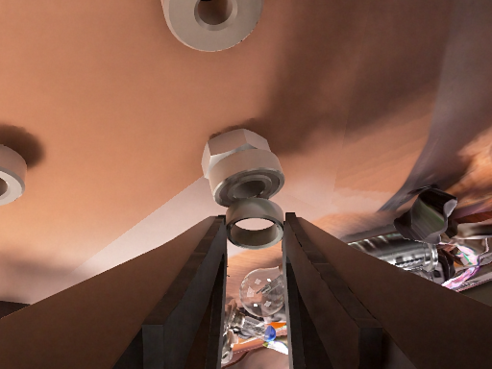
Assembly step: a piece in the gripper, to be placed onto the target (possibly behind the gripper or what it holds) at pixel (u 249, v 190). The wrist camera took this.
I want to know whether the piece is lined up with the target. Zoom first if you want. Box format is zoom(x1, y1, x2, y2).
zoom(190, 130, 340, 280)
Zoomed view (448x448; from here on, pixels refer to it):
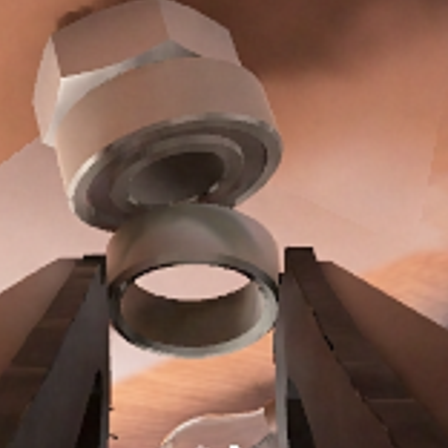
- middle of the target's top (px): [177, 182]
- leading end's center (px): [191, 255]
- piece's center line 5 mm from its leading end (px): [192, 295]
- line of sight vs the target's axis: 61°
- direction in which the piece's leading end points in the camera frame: [0.00, -0.73, 0.68]
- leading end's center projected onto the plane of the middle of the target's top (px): [181, 219]
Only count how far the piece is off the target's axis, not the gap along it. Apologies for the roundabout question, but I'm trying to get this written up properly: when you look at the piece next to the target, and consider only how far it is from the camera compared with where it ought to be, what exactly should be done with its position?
Move it closer to the camera
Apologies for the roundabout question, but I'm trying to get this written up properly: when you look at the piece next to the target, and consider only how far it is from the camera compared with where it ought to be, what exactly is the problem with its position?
It's too far from the camera
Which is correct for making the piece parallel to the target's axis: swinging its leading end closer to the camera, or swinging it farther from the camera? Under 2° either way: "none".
closer
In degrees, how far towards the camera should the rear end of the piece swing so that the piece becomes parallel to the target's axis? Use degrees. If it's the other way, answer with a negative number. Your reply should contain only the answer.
-14
